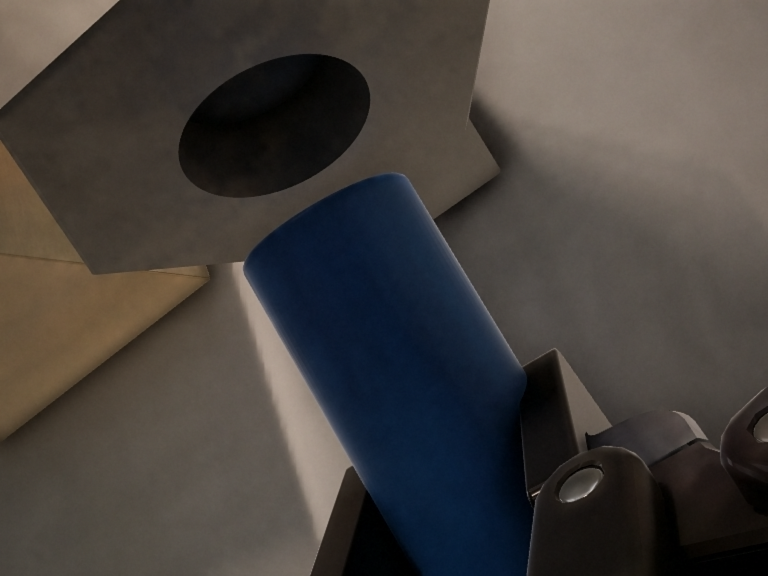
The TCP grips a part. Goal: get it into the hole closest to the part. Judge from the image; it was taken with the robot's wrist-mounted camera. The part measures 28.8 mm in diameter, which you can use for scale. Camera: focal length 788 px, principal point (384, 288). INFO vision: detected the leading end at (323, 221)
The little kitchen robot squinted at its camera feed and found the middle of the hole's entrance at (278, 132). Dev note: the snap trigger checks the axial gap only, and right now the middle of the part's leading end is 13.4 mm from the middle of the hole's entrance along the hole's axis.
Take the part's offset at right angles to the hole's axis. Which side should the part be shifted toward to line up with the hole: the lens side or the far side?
the lens side
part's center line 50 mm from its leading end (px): (493, 511)
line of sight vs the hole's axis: 54°
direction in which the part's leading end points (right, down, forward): [-0.51, -0.86, 0.10]
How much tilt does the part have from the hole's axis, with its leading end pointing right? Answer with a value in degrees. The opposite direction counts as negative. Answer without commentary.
-4
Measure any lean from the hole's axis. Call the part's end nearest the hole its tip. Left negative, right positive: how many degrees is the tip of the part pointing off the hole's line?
-4°
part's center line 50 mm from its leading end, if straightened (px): (476, 528)
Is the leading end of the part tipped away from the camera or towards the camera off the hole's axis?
towards
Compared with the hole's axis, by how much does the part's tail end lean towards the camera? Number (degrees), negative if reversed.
-17
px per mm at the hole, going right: 6.6
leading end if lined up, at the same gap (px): (312, 200)
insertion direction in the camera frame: [-0.42, -0.82, 0.39]
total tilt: 18°
